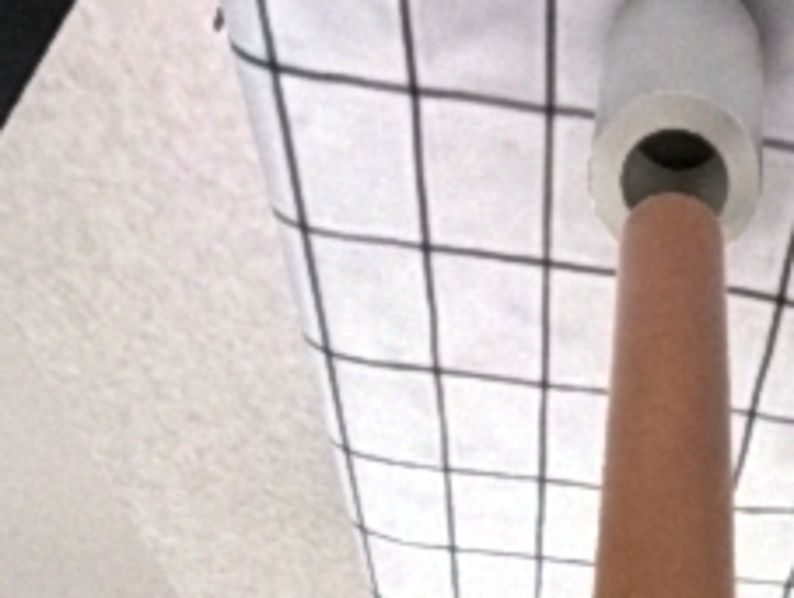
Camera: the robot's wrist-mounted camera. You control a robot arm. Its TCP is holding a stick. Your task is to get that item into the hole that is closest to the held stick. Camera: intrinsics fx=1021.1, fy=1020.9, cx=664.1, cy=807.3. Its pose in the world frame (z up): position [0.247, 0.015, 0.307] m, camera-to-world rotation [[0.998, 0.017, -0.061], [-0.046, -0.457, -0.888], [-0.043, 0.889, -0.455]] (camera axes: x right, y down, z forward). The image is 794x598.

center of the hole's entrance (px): (674, 185)
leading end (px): (671, 244)
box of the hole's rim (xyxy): [620, 128, 729, 237]
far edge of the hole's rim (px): (671, 237)
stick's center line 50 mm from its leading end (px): (668, 364)
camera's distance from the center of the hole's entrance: 29.8 cm
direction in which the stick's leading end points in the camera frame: [0.02, -0.83, 0.56]
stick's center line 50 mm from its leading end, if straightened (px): (662, 387)
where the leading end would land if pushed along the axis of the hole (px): (674, 201)
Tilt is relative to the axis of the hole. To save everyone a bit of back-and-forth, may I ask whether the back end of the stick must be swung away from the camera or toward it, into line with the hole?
Away
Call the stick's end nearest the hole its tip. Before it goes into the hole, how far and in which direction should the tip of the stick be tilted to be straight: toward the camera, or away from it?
7° toward the camera
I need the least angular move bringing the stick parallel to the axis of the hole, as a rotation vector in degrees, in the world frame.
[7, -2, 0]
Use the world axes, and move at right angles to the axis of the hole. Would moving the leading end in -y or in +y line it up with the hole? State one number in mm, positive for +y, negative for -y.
3.9
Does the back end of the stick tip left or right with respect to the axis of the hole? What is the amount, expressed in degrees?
right, 1°
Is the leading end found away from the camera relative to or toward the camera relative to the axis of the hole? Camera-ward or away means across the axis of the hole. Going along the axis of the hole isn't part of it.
away
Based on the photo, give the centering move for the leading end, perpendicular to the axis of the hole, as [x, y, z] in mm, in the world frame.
[0.2, 3.9, 0.0]
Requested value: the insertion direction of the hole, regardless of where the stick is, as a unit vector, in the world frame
[0.00, 0.00, -1.00]
